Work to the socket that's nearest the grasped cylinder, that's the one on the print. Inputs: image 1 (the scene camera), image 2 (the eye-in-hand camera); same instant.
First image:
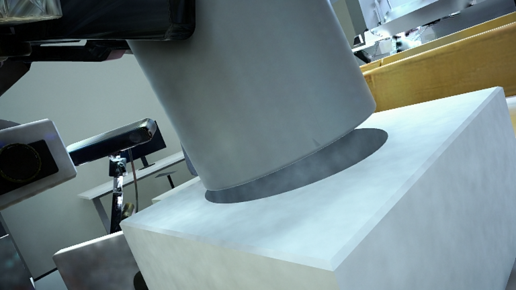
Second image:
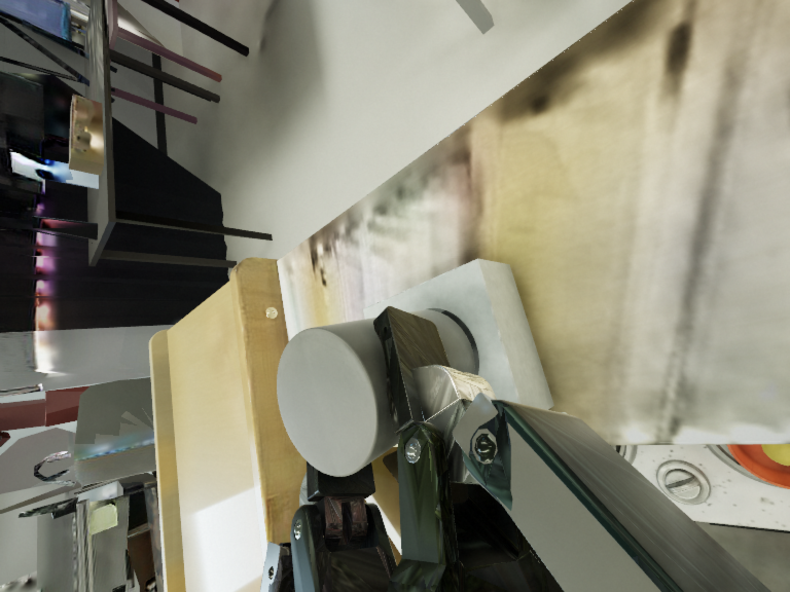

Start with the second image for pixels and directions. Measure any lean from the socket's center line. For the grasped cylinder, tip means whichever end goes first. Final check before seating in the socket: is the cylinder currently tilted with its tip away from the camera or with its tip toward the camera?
It is tilted with its tip 4° away from the camera.
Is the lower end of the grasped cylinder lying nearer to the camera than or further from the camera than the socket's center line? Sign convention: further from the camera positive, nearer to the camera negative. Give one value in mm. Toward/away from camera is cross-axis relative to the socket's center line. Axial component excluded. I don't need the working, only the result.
0.4
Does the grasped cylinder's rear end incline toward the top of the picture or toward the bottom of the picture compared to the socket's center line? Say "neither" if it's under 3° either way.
down
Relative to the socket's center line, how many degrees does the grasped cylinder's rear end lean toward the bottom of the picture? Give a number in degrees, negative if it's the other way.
5
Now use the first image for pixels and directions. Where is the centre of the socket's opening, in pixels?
(292, 160)
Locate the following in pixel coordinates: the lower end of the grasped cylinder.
(287, 145)
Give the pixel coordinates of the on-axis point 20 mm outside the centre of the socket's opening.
(263, 80)
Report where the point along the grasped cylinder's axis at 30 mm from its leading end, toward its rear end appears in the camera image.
(229, 27)
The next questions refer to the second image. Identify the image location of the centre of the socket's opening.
(434, 357)
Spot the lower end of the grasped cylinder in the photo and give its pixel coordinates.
(428, 358)
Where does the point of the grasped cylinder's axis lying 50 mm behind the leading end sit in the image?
(347, 390)
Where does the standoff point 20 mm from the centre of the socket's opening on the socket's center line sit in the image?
(405, 363)
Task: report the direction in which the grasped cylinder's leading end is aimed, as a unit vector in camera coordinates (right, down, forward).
[0.59, -0.05, 0.80]
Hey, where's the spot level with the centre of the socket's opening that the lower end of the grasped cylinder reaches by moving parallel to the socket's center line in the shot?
(433, 357)
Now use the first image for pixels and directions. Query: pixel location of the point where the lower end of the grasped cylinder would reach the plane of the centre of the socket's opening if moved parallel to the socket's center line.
(293, 160)
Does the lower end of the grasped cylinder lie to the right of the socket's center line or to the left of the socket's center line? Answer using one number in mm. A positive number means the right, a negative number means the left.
0.3
